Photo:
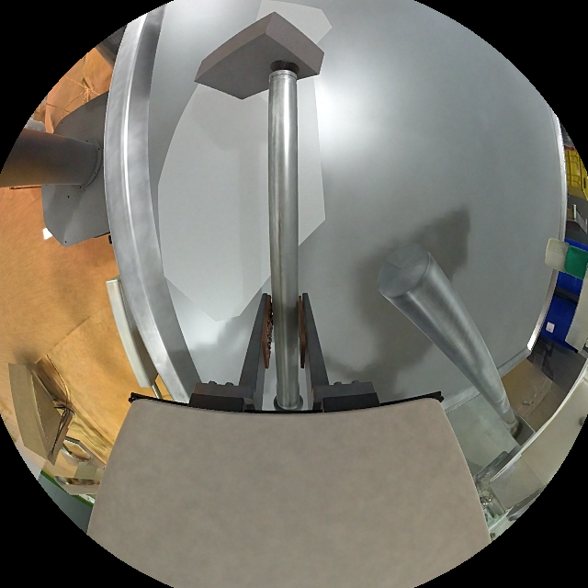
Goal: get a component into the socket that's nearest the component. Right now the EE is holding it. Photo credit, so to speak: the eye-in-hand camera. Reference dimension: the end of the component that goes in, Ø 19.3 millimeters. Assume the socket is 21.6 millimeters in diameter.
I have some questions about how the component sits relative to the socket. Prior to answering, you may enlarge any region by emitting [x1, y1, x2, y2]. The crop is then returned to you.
[240, 30, 350, 140]
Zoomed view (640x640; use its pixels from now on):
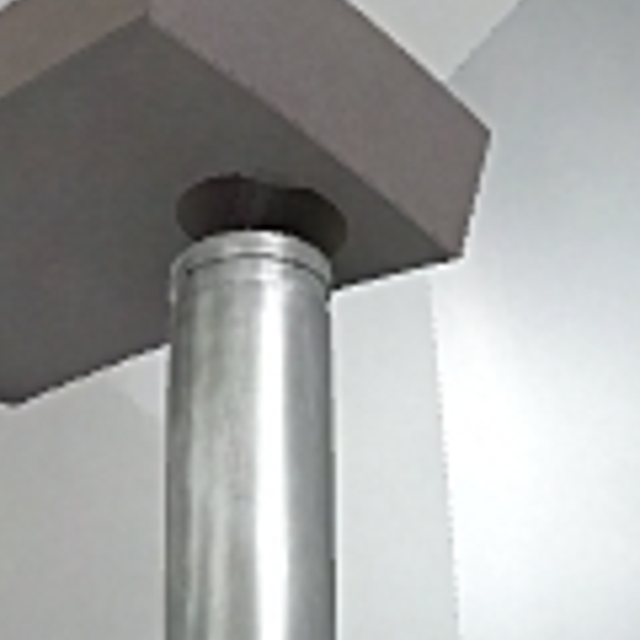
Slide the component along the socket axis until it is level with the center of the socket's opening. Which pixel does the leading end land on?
(266, 216)
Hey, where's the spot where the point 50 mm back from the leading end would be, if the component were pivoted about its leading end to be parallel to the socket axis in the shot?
(163, 598)
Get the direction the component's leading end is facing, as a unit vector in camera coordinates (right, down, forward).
[-0.01, -0.93, -0.36]
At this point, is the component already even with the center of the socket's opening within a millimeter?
no
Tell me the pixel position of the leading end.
(250, 268)
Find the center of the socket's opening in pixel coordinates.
(261, 222)
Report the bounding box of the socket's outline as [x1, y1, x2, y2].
[175, 174, 347, 267]
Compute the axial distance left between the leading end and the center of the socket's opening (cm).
0.9 cm
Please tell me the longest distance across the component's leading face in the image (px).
160 px
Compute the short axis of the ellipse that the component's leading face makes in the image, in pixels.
79 px
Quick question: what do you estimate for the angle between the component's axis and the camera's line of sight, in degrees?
54.2 degrees
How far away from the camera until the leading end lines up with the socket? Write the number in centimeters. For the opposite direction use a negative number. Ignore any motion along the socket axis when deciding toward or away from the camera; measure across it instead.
+0.2
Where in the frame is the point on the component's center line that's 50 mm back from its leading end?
(250, 603)
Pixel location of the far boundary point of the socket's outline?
(248, 264)
